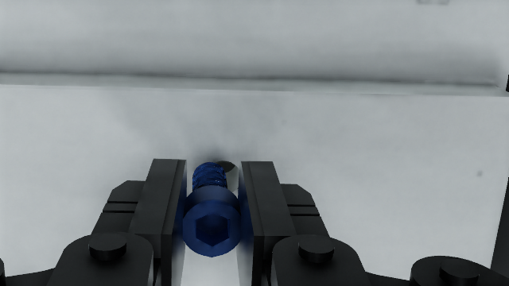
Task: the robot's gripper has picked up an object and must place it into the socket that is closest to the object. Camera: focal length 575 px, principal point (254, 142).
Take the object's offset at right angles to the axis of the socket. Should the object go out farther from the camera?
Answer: Yes
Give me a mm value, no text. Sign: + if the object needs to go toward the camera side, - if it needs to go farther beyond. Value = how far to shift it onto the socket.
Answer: -2
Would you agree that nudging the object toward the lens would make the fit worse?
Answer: Yes
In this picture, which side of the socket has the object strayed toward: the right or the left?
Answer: It has strayed toward the left.
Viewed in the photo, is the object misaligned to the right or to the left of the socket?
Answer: Left
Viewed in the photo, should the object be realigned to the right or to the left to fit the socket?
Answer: Right
